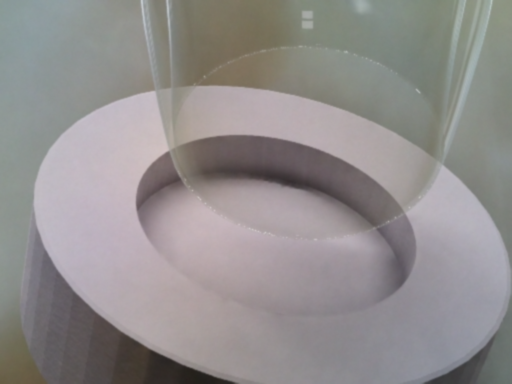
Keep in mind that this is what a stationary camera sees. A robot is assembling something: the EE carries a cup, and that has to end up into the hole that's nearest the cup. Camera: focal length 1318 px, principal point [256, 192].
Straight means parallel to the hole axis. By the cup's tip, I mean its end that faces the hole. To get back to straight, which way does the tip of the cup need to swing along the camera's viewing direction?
Toward the camera
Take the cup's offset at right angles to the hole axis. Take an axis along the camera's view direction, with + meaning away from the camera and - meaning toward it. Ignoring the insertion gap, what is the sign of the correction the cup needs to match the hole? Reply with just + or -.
+
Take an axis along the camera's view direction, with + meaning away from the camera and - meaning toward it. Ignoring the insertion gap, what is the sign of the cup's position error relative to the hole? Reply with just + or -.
-
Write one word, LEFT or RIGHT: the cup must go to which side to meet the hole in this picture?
LEFT
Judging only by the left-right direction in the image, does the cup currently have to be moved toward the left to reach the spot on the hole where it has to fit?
Yes
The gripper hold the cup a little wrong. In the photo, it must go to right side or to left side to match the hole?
Left side
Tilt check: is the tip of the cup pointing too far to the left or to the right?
right
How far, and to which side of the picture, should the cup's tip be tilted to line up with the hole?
9° to the left
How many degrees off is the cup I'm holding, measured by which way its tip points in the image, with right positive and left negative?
9°
